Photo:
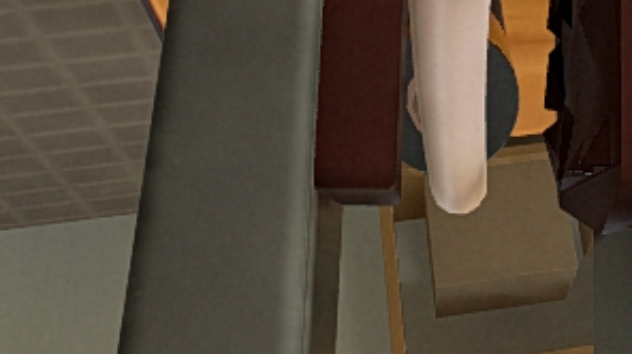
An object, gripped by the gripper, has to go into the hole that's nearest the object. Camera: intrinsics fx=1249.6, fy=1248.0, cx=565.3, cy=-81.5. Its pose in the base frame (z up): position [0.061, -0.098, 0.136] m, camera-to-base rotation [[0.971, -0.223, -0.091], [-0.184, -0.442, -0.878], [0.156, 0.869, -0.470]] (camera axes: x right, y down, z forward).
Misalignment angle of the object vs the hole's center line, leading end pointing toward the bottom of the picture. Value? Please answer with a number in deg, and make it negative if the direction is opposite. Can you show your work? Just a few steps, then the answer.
Leading end at (458, 185)
50 mm back along its center line: (452, 77)
If it were straight, that would be at (458, 296)
The difference has a component of 205.4 px toward the top of the picture
At about 8.48 px/mm, that's 205.4 / 8.48 = 24.2 mm
Its tail end leans asin(24.2 / 50) = 29° that way, so its leading end points toward the bottom of the picture
Answer: 29
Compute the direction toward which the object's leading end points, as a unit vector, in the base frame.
[-0.24, -0.97, -0.04]
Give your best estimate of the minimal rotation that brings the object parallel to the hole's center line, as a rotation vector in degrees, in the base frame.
[28, -7, 3]
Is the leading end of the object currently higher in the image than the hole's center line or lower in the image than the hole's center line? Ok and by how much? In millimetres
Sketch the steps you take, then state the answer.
Leading end at (458, 185), hole at (444, 100)
Gap along the axis ≈ 24.7 mm
Pushed straight in, it lands at (459, 149)
Its miss has a component of 49.1 px toward the bottom of the picture
Scale that way ≈ 5.7 px/mm
Offset = 49.1 / 5.7 = 8.6 mm
Answer: 8.6 mm lower
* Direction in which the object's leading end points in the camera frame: [-0.06, 0.45, 0.89]
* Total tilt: 29°
